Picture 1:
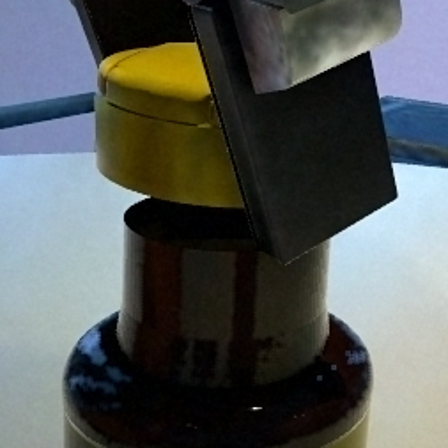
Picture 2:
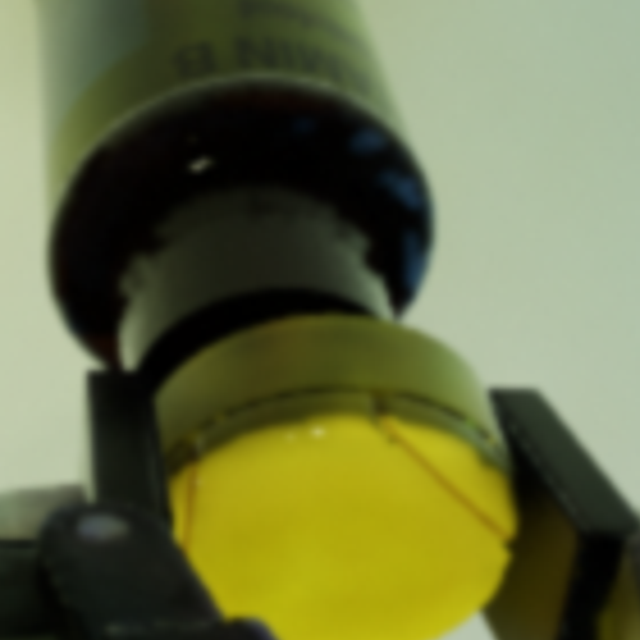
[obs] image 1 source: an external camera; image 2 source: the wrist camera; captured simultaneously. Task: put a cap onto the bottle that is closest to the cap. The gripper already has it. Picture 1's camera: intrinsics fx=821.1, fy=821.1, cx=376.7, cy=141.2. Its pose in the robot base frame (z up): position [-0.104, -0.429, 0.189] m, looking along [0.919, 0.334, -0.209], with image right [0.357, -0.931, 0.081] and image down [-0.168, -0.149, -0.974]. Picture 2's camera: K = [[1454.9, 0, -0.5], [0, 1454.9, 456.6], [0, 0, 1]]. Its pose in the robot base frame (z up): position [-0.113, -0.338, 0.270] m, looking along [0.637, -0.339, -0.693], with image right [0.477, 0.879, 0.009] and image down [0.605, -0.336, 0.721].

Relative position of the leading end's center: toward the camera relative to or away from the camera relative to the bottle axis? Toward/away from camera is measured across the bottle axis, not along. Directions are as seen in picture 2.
Away
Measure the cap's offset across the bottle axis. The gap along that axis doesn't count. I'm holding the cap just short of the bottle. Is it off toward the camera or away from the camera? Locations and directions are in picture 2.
It's off away from the camera.
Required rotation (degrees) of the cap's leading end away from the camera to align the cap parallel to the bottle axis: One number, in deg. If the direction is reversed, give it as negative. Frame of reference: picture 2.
-1
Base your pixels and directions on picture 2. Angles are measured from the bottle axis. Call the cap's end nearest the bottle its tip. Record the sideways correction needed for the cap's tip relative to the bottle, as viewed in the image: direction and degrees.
Left, 3°
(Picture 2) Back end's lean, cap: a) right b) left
b
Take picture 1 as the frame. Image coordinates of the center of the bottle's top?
[230, 216]
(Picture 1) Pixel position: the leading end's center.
[225, 164]
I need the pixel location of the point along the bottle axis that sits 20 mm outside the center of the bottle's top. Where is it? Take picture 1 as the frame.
[236, 91]
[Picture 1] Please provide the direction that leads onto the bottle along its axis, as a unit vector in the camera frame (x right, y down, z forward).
[-0.08, 0.97, 0.21]
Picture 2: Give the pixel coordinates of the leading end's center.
[312, 447]
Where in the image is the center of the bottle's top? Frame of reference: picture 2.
[266, 395]
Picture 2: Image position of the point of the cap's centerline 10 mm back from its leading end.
[321, 513]
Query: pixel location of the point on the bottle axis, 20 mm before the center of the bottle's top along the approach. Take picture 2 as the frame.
[291, 525]
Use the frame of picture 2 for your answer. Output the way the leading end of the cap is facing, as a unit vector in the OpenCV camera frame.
[0.05, -0.72, 0.69]
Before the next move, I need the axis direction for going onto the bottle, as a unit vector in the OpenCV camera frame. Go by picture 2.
[-0.01, -0.72, 0.69]
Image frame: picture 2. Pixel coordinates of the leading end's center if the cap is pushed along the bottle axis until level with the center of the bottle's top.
[303, 403]
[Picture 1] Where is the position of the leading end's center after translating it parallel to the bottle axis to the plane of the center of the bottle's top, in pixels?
[223, 207]
